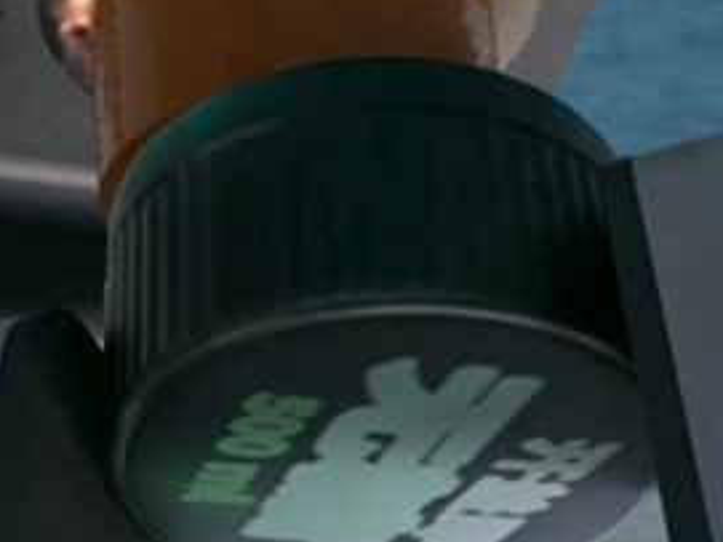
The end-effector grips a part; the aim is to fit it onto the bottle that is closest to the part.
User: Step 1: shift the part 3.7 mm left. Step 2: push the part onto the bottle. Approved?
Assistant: No. Swing the part's back end 10° away from the camera, pivoting on its leading end. Then make that move, and slide it straight on.
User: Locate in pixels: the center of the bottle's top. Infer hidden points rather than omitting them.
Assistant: (307, 202)
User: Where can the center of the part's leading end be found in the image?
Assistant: (372, 238)
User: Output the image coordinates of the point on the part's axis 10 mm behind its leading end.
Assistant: (380, 380)
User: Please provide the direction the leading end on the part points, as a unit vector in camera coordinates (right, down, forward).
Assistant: [-0.03, -0.75, 0.66]
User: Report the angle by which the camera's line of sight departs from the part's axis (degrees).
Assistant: 51
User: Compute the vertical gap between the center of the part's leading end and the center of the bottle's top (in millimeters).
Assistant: 3.0
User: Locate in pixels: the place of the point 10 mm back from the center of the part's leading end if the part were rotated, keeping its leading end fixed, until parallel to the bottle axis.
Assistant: (383, 395)
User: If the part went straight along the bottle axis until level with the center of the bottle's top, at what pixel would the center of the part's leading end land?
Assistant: (368, 194)
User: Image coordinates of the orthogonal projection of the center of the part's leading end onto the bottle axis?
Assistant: (309, 247)
